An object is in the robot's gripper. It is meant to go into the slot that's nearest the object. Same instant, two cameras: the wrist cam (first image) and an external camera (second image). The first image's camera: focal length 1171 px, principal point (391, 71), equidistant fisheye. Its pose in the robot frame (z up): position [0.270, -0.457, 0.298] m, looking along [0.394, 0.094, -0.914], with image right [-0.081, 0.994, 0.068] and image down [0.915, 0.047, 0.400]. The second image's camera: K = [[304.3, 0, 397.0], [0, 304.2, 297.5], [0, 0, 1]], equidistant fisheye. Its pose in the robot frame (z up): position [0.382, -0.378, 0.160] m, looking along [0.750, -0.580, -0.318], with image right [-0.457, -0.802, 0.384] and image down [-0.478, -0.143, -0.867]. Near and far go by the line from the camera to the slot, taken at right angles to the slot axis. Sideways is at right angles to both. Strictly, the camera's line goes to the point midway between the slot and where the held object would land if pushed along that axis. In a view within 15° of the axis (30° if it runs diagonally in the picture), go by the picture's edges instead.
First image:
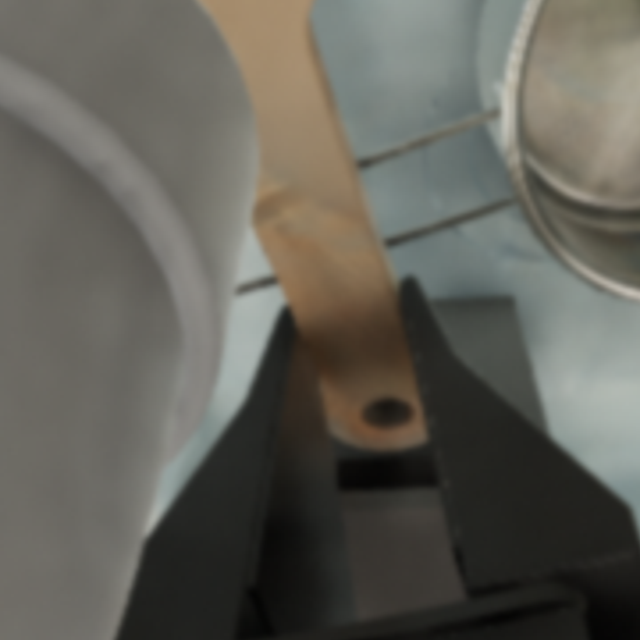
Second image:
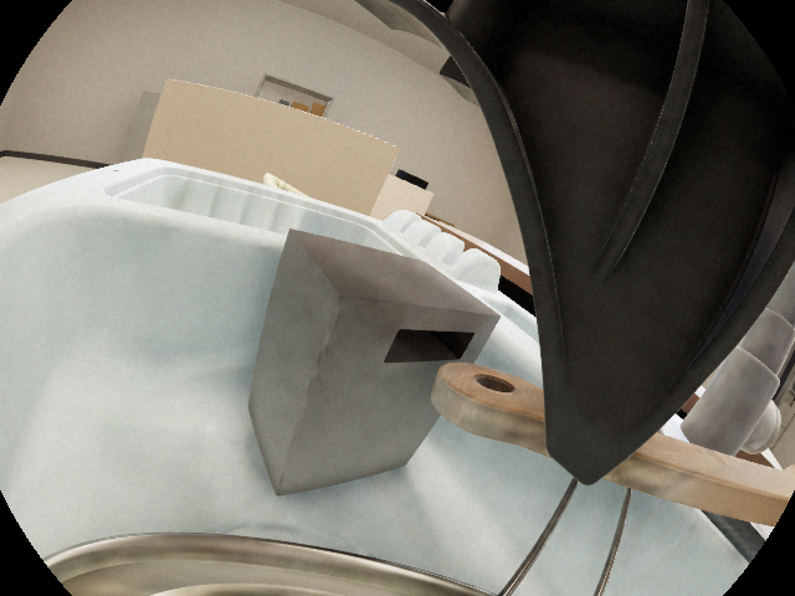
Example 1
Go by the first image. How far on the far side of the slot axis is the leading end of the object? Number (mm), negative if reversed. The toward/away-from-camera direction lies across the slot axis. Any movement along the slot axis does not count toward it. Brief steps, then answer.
The first image: leading end at (402, 434), slot at (407, 472)
The second image: leading end at (441, 376), slot at (434, 346)
Let g be the gap along the axis, d the offset away from the first image's camera, and s the offset to the right in the first image
s ≈ -1.1 mm
In the first image it looks 7.5 mm out along the axis: 0.73 g + 0.69 d = 7.5
In the second image it looks 4.0 mm across the axis (down is positive): 0.91 d + 0.4 s = 4.0
Solving: g = 5.7 mm, d = 4.9 mm
Final answer: 4.9

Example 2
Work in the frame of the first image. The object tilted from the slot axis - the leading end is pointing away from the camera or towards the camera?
away

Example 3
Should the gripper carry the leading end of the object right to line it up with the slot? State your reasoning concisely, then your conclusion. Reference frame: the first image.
Leading end at (402, 434), slot at (407, 472)
Gap along the axis ≈ 5.8 mm
Pushed straight in, it lands at (402, 456)
Its miss has a component of 5.4 px left
Scale that way ≈ 5.1 px/mm
Offset = 5.4 / 5.1 = 1.1 mm
Final answer: yes

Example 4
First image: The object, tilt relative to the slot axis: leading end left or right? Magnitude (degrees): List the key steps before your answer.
Leading end at (402, 434)
50 mm back along its center line: (337, 274)
If it were straight, that would be at (405, 215)
The difference has a component of 65.3 px left
At about 5.96 px/mm, that's 65.3 / 5.96 = 11.0 mm
Its back end leans asin(11.0 / 50) = 13° that way, so its leading end points right
Final answer: right, 13°

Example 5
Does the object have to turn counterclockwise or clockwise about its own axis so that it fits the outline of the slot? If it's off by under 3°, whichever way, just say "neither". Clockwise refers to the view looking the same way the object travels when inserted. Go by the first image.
neither

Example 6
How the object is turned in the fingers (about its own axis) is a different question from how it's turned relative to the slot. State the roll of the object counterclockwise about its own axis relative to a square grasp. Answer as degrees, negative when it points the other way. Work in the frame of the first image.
-3

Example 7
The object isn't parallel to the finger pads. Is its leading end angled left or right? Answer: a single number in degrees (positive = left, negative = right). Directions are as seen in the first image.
0

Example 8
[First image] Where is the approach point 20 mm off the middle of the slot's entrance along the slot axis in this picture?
(408, 394)

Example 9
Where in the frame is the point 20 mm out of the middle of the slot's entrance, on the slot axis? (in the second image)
(489, 400)

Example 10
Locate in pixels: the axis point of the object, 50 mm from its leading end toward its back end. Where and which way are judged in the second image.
(636, 455)

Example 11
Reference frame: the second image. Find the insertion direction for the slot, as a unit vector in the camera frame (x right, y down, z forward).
[-0.52, -0.49, 0.70]

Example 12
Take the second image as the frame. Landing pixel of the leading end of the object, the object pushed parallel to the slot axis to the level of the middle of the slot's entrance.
(427, 361)

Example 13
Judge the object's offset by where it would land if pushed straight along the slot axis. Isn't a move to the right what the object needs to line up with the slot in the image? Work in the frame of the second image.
Yes

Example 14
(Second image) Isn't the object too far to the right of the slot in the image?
No

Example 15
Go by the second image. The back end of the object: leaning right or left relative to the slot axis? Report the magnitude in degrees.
right, 20°

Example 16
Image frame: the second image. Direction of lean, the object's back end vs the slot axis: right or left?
right
